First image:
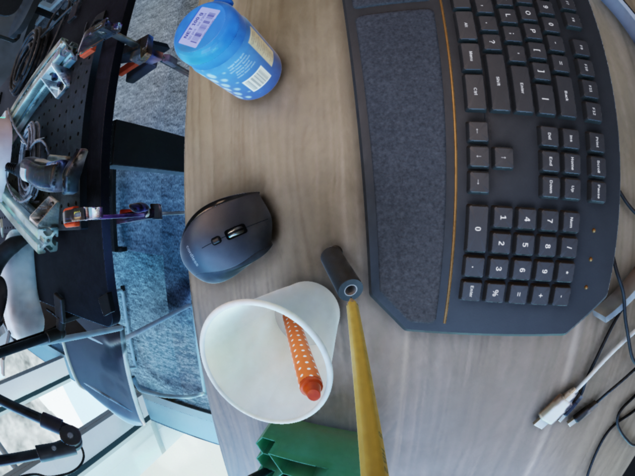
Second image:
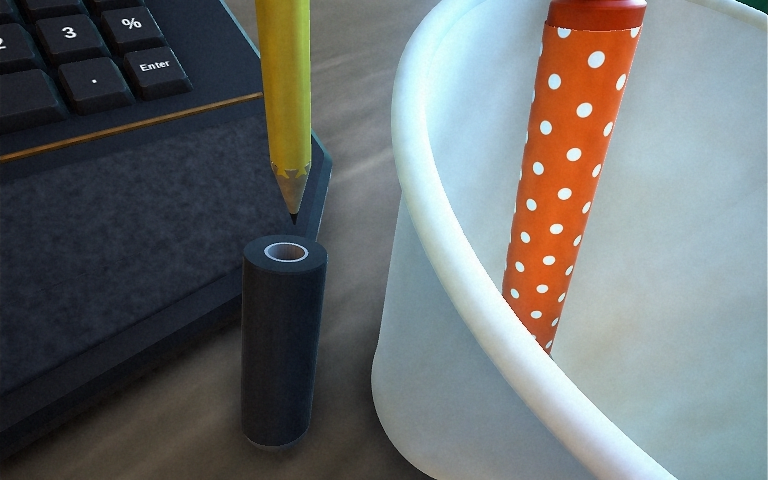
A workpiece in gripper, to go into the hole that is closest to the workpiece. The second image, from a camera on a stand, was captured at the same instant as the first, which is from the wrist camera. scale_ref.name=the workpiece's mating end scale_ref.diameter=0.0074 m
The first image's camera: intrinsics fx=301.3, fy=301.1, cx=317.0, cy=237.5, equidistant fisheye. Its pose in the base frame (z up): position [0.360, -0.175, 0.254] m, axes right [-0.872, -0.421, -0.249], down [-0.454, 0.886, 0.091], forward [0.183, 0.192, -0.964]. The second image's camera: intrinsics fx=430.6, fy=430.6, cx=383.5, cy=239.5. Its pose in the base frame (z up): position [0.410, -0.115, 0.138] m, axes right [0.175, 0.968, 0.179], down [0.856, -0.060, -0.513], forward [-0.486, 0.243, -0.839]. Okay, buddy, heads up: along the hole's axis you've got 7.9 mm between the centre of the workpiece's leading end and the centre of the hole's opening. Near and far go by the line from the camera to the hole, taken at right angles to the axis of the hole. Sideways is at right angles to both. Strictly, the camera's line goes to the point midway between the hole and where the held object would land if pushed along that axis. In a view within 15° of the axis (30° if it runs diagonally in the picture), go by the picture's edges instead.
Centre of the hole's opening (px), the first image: [350, 290]
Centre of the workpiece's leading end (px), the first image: [351, 297]
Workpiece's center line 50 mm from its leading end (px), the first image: [355, 330]
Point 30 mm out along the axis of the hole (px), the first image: [365, 316]
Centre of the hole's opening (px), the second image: [286, 251]
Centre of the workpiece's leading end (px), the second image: [294, 224]
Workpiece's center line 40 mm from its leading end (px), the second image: [284, 33]
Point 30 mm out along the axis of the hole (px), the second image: [295, 117]
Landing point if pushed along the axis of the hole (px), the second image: [292, 256]
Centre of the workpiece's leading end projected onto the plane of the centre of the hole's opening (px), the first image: [347, 290]

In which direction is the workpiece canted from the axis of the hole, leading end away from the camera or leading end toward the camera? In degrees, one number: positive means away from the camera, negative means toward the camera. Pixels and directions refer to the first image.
22

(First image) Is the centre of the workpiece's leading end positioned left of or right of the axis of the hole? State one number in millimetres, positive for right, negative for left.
-2.2

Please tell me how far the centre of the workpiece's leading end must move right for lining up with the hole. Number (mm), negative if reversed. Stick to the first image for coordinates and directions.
2.2

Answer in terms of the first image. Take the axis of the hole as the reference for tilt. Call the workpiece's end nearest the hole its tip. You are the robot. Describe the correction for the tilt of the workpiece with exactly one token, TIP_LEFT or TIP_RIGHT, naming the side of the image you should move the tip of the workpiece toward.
TIP_LEFT

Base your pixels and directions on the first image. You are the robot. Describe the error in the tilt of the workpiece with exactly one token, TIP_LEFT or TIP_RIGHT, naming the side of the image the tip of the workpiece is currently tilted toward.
TIP_RIGHT

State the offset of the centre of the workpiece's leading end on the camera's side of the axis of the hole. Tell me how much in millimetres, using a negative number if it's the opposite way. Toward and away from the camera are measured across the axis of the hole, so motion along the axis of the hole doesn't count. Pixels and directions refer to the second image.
2.2

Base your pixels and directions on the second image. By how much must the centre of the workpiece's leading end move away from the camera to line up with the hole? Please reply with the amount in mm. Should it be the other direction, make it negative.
2.2
